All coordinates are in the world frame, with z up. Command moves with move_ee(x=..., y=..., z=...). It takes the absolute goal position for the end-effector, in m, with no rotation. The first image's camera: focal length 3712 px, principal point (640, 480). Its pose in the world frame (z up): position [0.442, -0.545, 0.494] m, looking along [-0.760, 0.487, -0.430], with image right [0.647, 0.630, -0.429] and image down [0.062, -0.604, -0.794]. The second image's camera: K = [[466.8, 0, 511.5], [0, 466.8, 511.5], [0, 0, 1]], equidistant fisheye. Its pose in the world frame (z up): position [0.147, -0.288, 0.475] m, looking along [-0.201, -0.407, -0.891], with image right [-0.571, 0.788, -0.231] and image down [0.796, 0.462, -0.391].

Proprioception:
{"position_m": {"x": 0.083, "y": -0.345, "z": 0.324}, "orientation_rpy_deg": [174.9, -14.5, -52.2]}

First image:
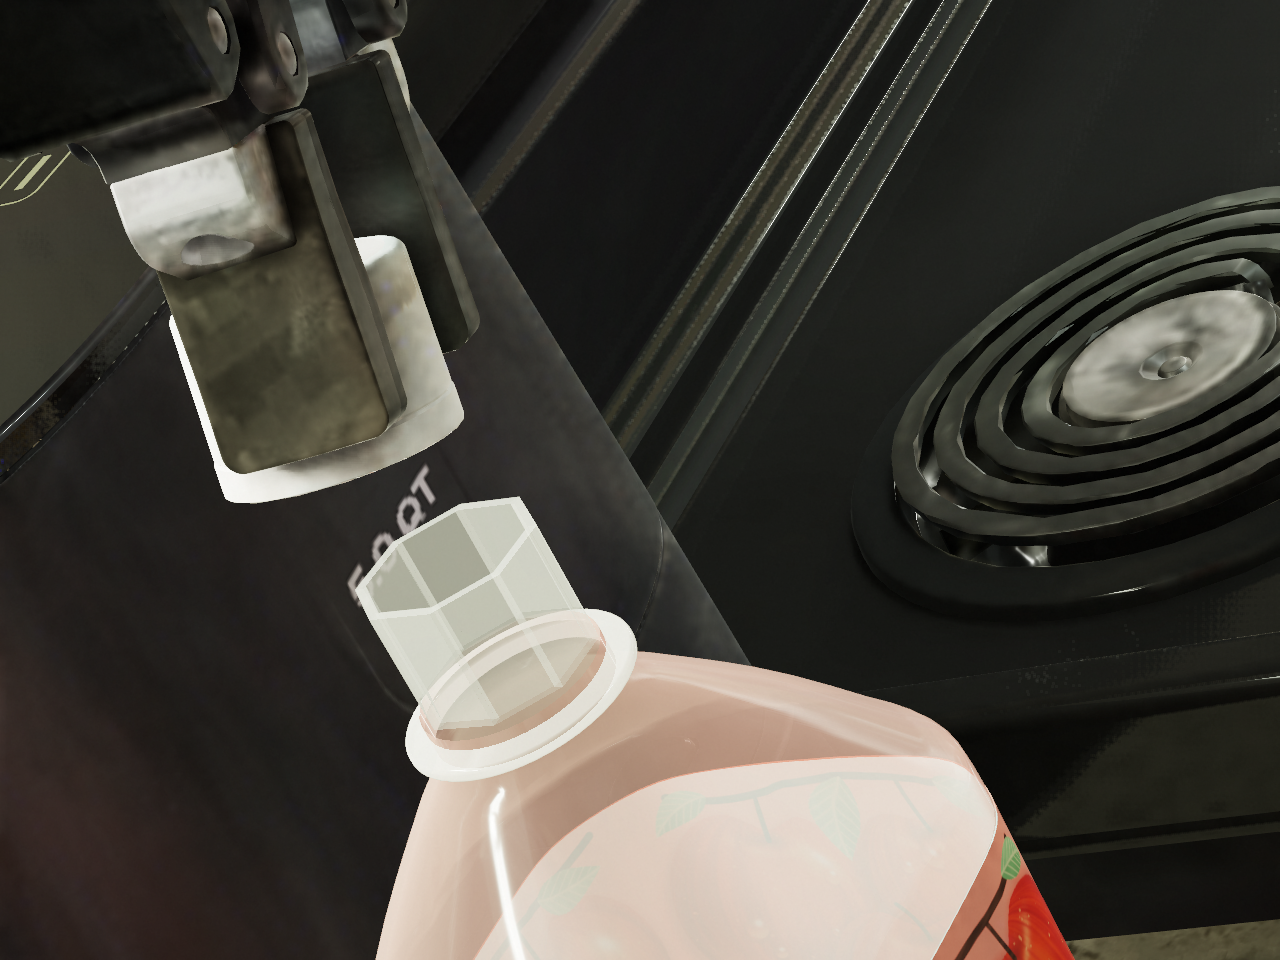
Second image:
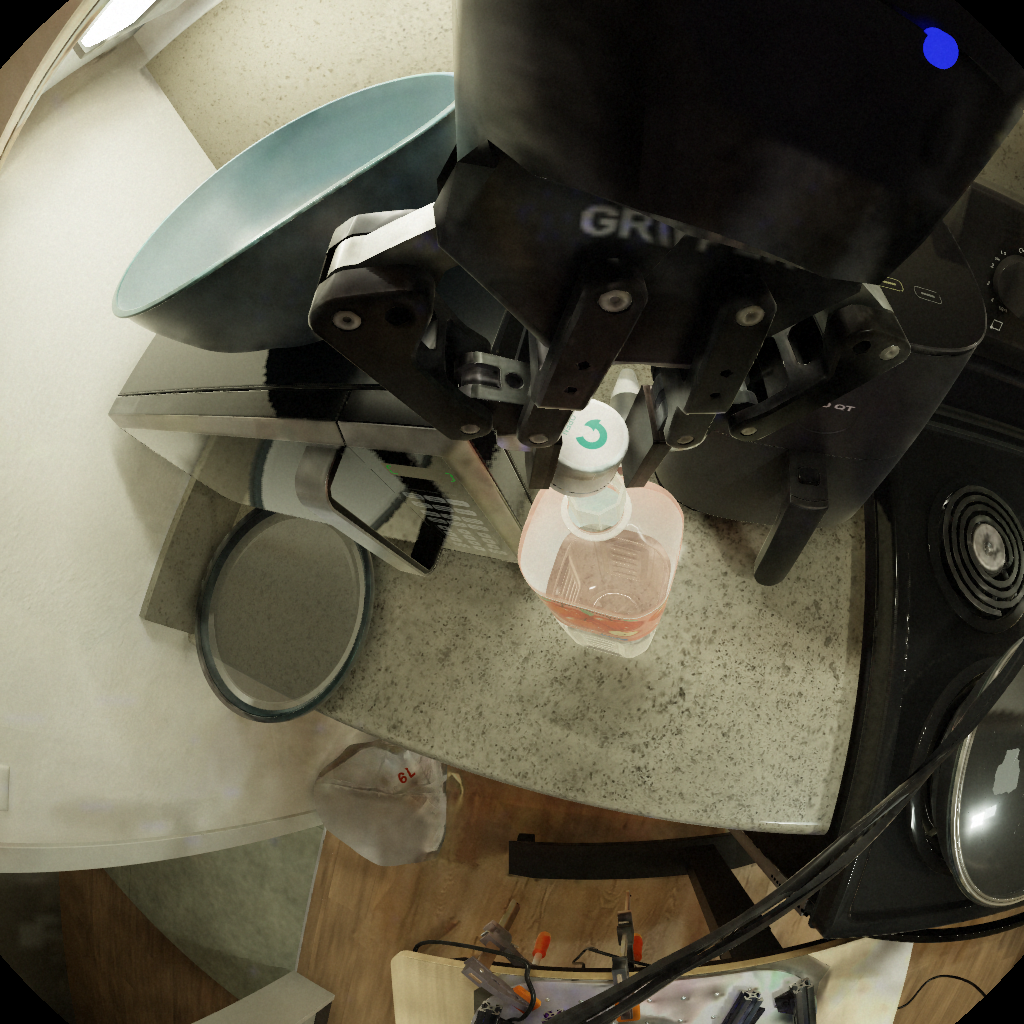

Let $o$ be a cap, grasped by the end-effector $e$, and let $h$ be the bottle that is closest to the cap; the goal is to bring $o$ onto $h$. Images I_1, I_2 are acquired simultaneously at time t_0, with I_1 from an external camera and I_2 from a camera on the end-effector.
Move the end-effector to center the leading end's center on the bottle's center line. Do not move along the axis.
move_ee(x=0.081, y=-0.339, z=0.324)
